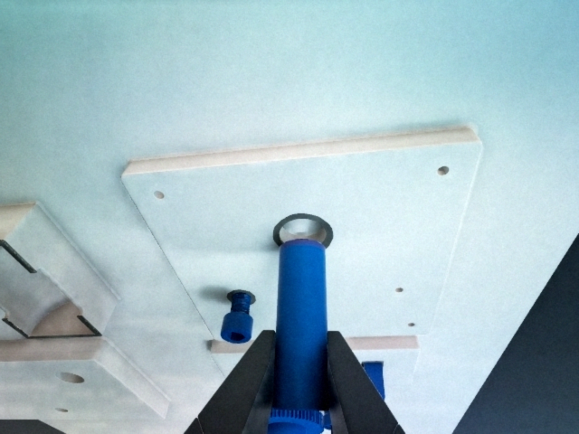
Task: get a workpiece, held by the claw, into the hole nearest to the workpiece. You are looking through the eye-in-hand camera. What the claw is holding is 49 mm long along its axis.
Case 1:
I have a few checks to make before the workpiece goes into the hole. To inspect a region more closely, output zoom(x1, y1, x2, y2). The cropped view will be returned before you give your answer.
zoom(130, 124, 440, 434)
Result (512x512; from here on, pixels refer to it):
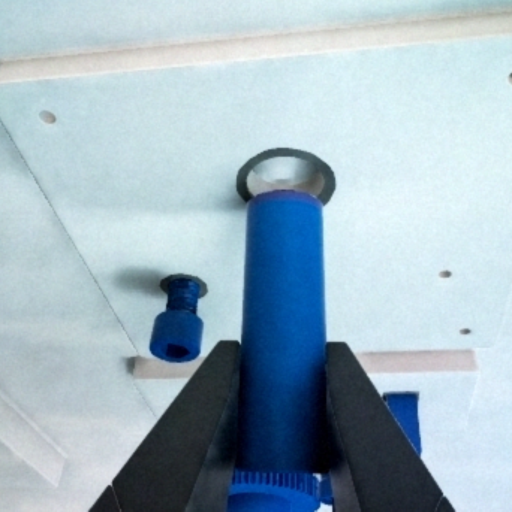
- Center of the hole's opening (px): (285,184)
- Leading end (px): (284,204)
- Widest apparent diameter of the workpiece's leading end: 76 px
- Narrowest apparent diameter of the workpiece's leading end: 30 px
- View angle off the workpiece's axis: 66°
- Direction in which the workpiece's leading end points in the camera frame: [0.03, -0.88, 0.48]
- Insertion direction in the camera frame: [0.04, -0.68, 0.73]
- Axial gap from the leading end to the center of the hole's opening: 6.0 mm
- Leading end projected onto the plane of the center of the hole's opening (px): (285,184)

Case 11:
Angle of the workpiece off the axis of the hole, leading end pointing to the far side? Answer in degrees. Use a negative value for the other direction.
-18

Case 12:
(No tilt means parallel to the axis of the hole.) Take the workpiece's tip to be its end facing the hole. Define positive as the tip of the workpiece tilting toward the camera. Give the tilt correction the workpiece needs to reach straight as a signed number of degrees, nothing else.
-18
